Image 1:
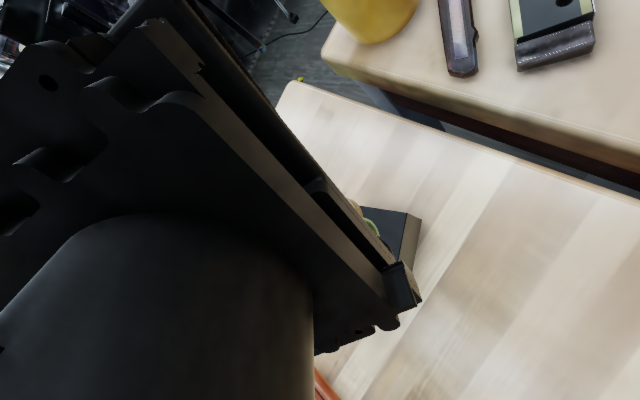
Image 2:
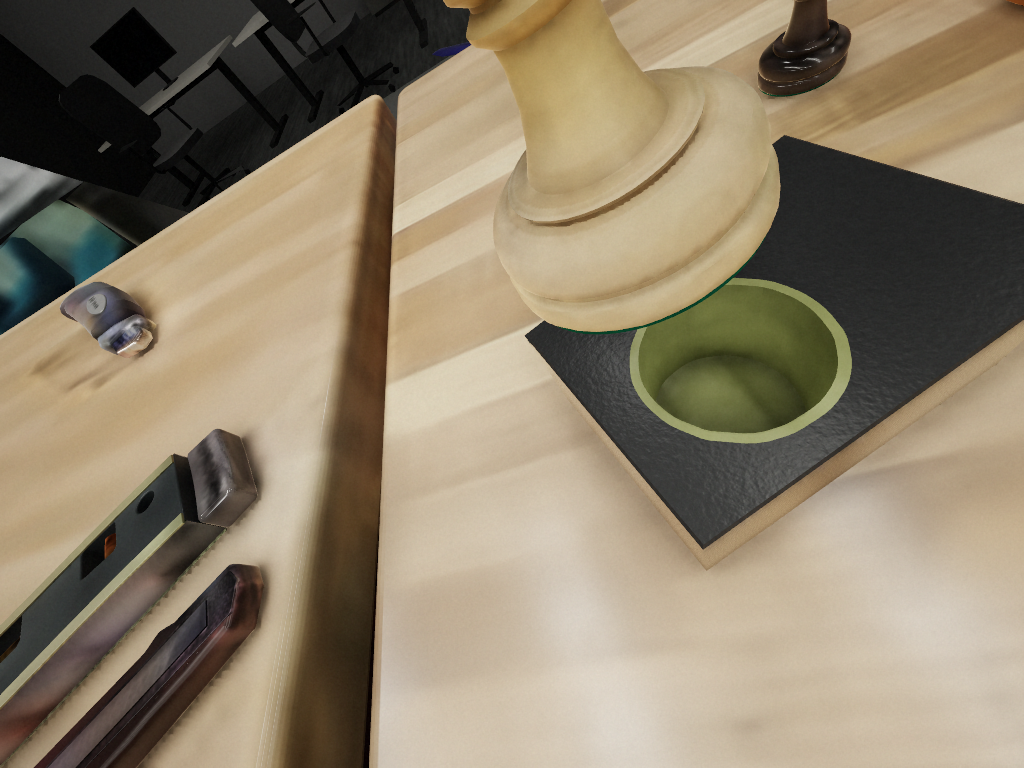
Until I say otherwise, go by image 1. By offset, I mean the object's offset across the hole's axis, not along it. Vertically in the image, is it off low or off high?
High
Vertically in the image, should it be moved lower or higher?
Lower
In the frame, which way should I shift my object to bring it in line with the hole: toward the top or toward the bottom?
bottom
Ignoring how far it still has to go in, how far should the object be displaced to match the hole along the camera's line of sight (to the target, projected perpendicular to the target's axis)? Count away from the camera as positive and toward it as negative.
+4 mm
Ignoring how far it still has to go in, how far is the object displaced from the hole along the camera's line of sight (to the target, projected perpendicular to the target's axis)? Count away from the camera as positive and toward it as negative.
-4 mm
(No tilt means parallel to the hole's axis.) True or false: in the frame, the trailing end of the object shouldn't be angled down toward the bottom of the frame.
False
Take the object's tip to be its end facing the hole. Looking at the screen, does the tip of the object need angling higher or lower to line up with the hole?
Higher
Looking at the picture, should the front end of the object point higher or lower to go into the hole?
higher
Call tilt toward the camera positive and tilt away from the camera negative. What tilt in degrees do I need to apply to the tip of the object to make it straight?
+5°
